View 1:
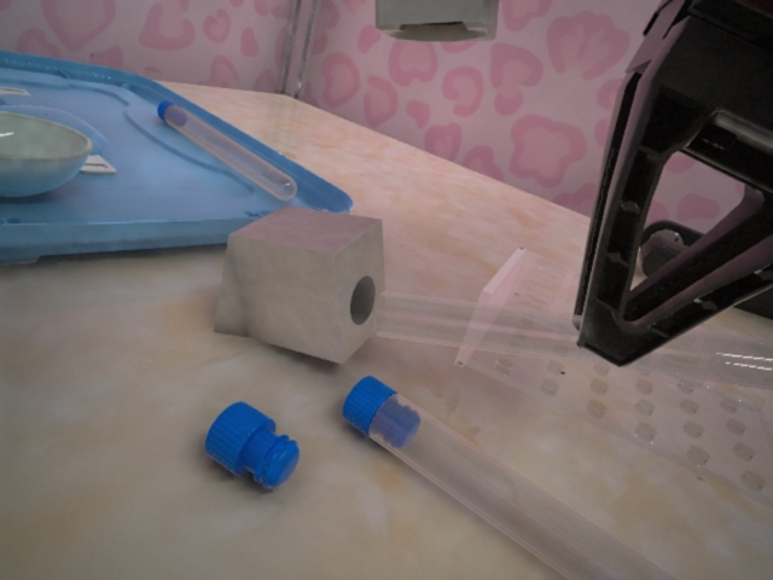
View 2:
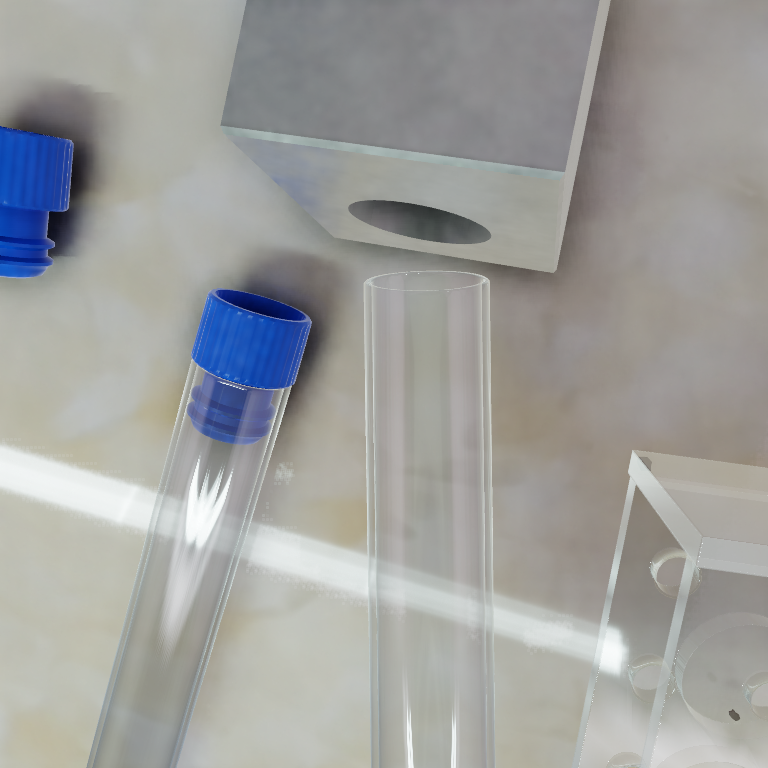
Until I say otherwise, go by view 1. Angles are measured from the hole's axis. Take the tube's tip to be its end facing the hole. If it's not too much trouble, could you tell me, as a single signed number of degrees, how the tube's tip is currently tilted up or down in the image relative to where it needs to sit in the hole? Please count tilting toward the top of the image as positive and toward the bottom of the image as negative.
-5°
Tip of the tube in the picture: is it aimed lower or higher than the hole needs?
lower
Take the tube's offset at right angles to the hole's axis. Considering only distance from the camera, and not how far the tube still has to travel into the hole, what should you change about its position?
Move it closer to the camera
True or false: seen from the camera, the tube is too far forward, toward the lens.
False
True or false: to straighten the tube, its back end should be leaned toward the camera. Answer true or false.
true
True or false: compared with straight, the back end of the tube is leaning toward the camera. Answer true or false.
false
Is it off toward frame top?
No
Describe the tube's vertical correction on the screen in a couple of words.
Move it up
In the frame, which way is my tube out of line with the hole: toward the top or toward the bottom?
bottom
